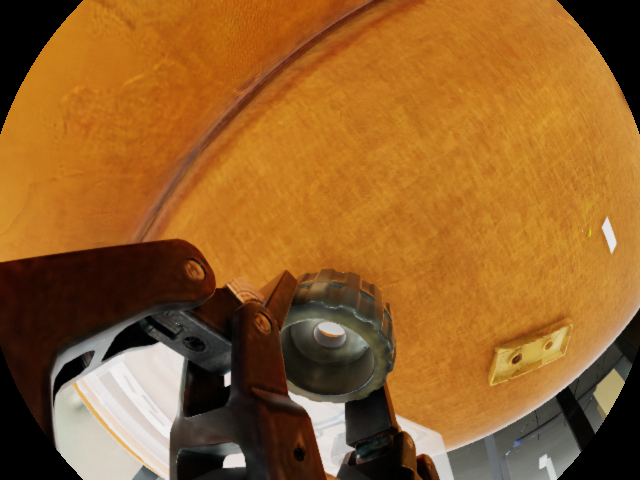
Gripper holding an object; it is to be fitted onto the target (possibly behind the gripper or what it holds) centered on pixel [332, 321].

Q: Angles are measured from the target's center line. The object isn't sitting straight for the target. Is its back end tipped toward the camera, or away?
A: Toward

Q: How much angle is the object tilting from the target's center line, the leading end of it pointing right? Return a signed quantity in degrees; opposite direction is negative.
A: -0.8

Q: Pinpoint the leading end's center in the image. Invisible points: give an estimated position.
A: (332, 324)

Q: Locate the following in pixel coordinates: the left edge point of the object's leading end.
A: (276, 306)

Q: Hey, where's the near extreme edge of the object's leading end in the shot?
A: (348, 270)

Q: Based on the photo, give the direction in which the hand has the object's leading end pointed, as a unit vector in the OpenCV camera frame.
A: [0.19, -0.21, 0.96]

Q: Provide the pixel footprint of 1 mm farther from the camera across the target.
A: 1.5

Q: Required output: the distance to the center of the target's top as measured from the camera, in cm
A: 12.1 cm

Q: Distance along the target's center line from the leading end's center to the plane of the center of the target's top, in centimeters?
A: 0.23 cm

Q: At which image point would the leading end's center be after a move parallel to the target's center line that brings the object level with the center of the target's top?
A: (333, 321)

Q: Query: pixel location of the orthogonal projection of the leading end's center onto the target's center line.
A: (331, 323)

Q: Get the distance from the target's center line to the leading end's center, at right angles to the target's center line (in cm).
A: 0.06
